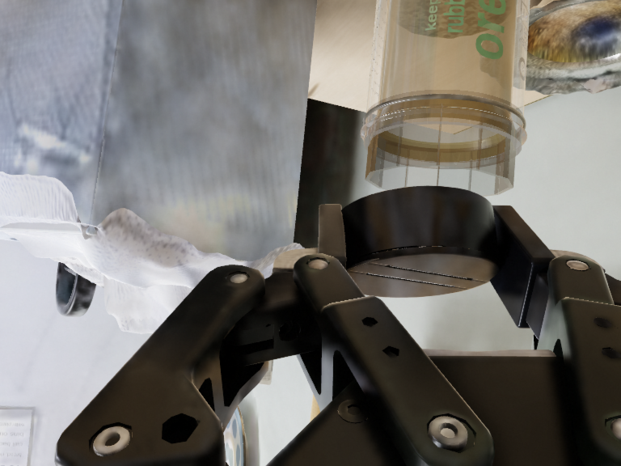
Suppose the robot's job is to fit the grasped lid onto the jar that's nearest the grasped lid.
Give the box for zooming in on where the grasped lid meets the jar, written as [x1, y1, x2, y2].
[250, 0, 610, 360]
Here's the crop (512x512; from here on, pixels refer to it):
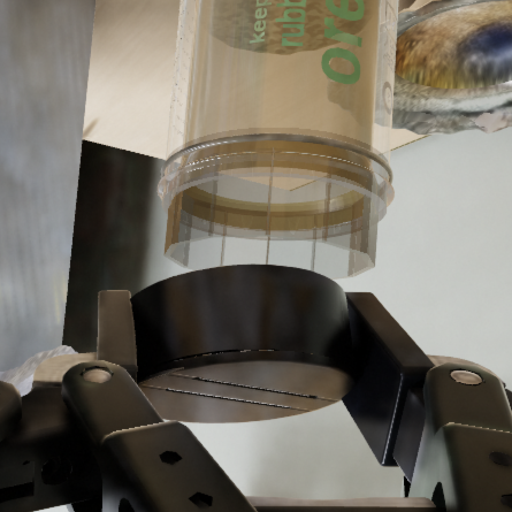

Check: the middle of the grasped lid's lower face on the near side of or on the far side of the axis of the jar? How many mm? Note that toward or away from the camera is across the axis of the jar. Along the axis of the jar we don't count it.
9.1 mm to the far side

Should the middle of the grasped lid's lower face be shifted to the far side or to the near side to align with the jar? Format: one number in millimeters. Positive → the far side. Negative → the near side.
-9.1

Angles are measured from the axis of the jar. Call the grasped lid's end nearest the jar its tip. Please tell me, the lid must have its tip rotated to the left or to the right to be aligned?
To the right.

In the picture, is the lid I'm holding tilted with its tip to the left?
Yes

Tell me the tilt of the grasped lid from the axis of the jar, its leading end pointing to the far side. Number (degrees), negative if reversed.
+13

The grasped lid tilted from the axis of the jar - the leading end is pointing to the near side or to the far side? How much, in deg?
13° to the far side

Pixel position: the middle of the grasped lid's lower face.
(230,312)

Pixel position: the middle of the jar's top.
(265,261)

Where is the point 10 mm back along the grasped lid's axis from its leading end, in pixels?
(233,354)

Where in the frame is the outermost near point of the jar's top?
(270,234)

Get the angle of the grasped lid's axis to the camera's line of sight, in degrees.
68

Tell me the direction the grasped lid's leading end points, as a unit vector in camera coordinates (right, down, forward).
[-0.01, -0.93, 0.36]

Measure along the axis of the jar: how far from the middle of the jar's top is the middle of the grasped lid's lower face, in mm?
10.1 mm

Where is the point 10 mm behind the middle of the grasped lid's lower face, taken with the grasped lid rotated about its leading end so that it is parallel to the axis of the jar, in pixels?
(226,356)

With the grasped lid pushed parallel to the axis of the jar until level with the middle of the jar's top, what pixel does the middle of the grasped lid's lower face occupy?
(233,269)
